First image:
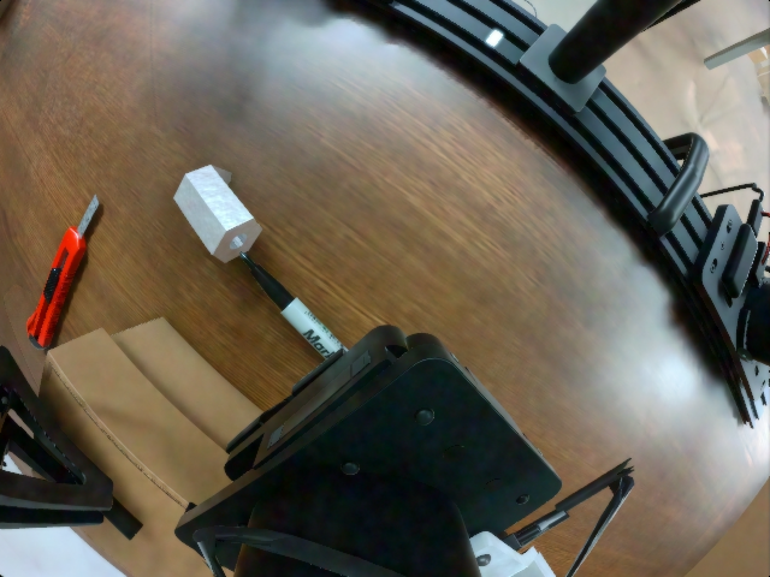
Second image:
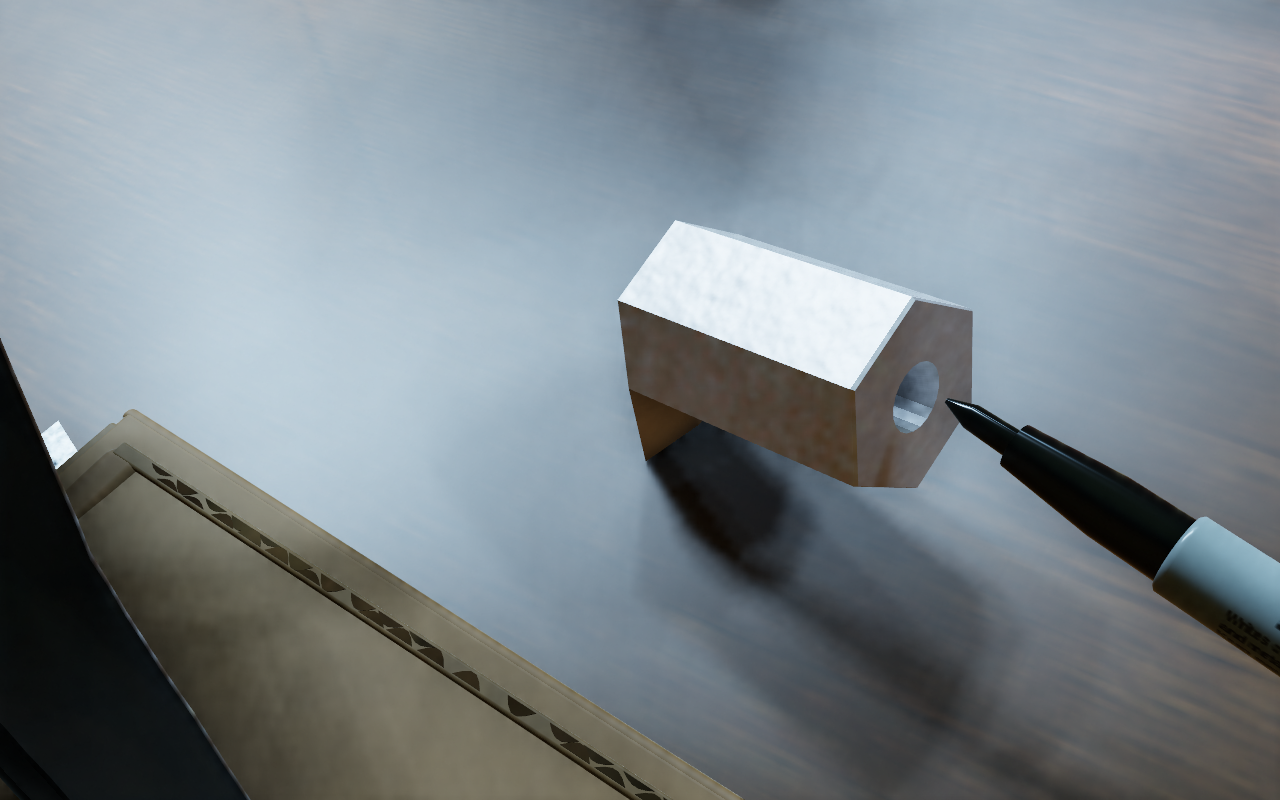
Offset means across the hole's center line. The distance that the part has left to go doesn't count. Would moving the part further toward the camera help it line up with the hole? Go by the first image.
No

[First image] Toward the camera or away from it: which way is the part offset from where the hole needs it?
Toward

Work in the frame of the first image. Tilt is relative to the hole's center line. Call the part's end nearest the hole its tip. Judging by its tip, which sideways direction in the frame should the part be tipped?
Right

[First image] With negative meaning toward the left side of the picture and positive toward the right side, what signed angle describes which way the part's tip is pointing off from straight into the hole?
-3°

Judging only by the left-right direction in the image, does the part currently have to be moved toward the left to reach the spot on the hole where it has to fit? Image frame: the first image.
No

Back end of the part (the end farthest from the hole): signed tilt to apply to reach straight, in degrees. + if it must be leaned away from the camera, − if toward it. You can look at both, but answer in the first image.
-17°
